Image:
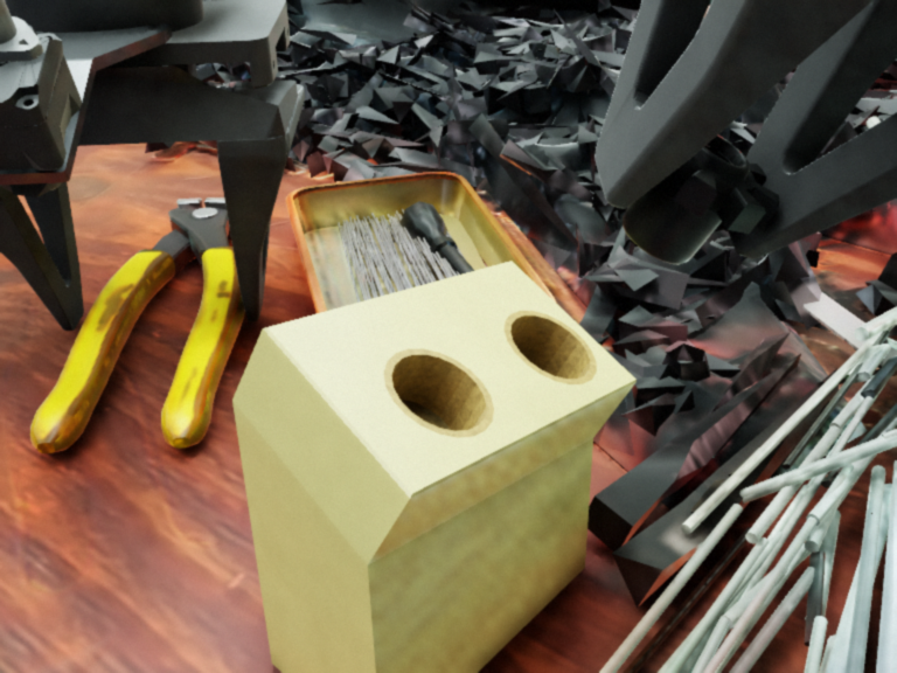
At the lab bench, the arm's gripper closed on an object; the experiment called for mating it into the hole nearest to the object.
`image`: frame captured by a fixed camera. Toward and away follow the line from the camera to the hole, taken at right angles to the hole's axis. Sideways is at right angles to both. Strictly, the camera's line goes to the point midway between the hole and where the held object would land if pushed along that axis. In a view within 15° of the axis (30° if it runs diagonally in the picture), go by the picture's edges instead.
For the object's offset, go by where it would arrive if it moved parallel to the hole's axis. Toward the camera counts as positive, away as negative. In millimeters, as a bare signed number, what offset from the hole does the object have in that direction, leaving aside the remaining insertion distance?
7
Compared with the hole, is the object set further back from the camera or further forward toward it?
Further forward
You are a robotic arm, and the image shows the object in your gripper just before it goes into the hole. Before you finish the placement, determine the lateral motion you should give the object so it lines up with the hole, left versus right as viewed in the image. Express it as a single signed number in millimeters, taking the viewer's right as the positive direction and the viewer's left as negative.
-5 mm
